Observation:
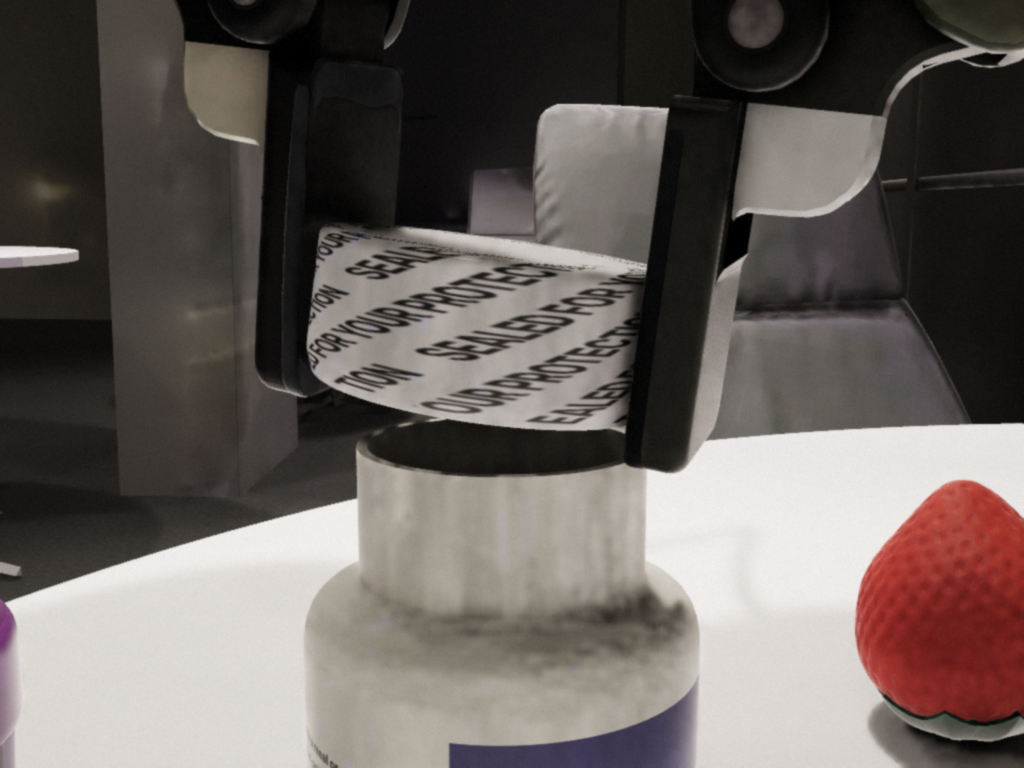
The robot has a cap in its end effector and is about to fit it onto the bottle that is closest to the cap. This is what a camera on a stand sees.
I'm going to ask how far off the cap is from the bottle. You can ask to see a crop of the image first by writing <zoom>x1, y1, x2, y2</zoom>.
<zoom>220, 140, 760, 680</zoom>
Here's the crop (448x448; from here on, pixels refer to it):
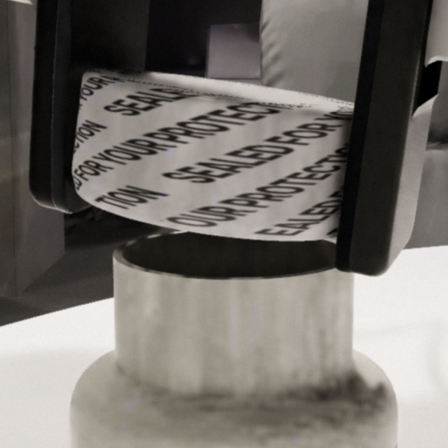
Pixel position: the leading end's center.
x=215, y=205
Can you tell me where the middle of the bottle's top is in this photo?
x=234, y=250
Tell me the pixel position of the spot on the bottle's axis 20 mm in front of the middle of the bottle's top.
x=234, y=106
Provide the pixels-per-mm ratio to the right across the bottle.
7.2
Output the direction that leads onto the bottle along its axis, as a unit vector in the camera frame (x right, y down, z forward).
[0.00, 0.99, 0.16]
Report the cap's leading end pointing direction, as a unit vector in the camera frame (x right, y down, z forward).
[-0.14, 0.97, 0.18]
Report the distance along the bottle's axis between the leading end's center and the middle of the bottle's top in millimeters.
6.5 mm
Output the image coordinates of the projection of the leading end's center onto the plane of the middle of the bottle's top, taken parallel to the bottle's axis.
x=215, y=251
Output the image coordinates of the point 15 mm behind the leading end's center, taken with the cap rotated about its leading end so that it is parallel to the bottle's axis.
x=215, y=96
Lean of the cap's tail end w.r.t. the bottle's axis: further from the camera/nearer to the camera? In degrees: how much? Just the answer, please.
Nearer, 1°
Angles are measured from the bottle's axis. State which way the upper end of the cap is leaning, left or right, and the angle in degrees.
Right, 8 degrees
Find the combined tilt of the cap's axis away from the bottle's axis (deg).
8°
